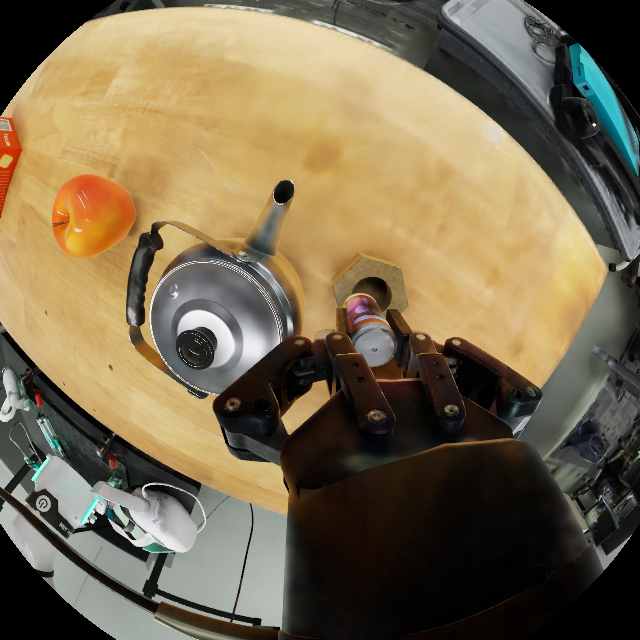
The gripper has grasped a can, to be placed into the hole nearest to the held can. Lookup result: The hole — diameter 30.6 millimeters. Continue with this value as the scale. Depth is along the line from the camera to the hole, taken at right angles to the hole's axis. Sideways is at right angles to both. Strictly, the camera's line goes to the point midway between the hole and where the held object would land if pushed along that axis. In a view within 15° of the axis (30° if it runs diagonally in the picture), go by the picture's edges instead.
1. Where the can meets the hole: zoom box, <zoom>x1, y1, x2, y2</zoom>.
<zoom>310, 240, 440, 370</zoom>
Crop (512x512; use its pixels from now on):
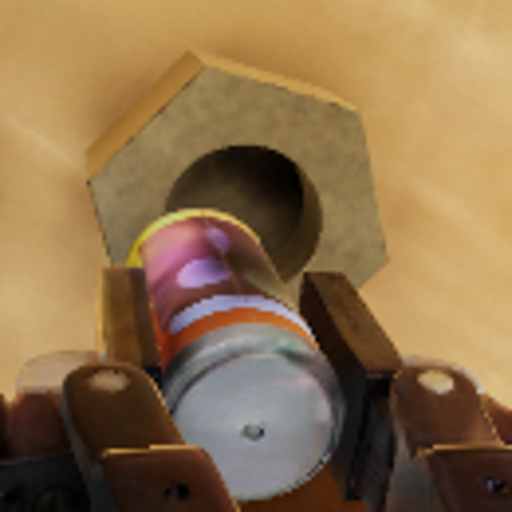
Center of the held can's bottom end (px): [195, 273]
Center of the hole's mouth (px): [243, 222]
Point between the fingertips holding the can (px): [218, 322]
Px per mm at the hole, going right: 5.2
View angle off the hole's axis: 18°
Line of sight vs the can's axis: 25°
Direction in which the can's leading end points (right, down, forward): [0.02, -0.44, 0.90]
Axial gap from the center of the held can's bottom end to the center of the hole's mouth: 2 mm
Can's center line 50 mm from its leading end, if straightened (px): [234, 383]
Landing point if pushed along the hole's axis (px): [194, 270]

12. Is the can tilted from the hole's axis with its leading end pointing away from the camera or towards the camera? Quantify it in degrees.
Towards, 5°

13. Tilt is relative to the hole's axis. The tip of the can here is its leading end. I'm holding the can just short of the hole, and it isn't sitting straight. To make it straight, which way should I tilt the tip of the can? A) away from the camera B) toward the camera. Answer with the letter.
A

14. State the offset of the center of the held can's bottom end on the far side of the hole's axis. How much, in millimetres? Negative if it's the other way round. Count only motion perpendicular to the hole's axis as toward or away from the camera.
4
